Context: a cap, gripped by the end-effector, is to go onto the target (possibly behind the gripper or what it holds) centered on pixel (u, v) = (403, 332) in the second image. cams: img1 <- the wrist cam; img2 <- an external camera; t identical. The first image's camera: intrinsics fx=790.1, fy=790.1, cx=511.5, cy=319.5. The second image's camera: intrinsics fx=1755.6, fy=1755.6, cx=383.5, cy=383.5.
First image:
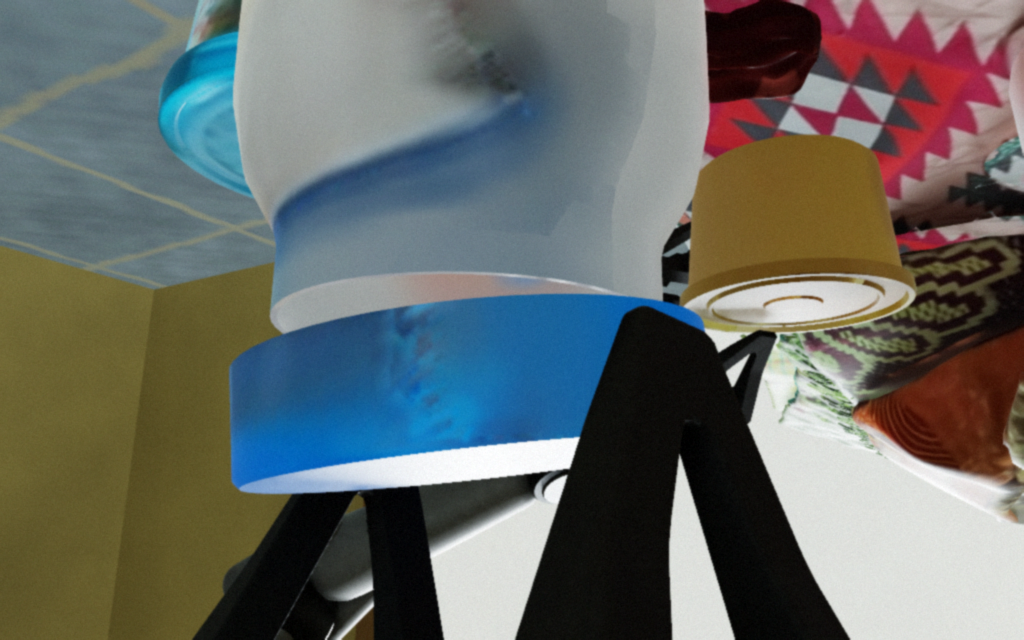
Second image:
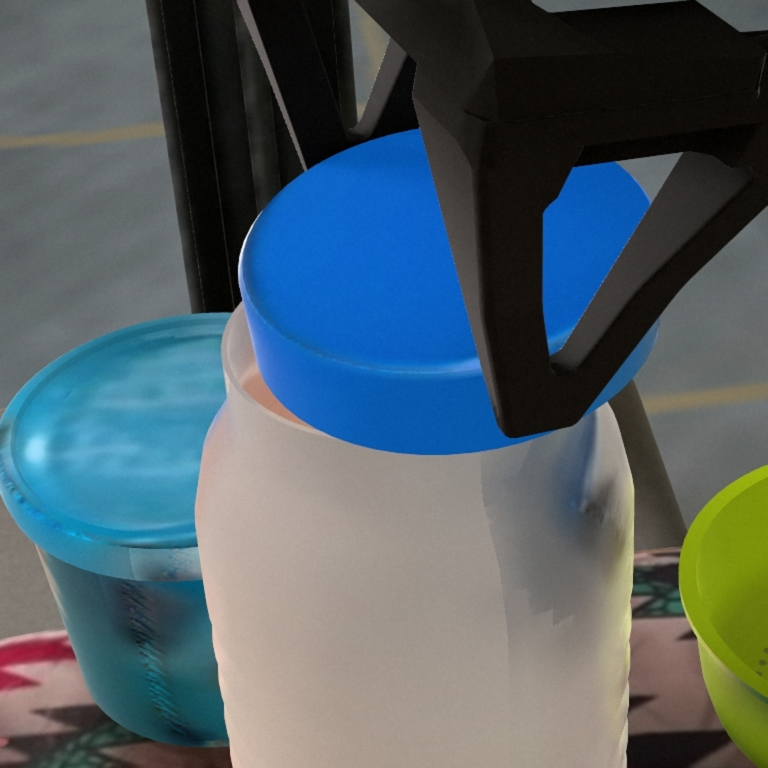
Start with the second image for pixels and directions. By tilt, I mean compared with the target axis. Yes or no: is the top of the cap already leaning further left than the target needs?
yes

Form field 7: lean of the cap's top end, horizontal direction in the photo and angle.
Left, 4°
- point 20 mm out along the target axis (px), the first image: (466, 438)

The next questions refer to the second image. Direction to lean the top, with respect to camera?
Away from the camera.

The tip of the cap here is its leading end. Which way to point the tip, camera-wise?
Toward the camera.
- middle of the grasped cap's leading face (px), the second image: (455, 313)
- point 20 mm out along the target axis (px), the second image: (398, 245)
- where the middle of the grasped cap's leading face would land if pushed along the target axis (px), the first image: (472, 314)

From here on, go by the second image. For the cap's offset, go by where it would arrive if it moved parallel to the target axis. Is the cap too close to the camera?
Yes.

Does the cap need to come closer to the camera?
No.
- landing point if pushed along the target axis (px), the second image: (456, 348)
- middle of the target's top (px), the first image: (469, 331)
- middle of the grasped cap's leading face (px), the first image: (471, 360)
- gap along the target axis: 8 mm
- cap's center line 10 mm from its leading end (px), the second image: (450, 272)
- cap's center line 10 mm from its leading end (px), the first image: (477, 419)

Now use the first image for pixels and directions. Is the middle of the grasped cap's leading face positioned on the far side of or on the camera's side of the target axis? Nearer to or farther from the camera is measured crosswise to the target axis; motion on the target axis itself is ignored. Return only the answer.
camera's side

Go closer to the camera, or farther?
Farther.
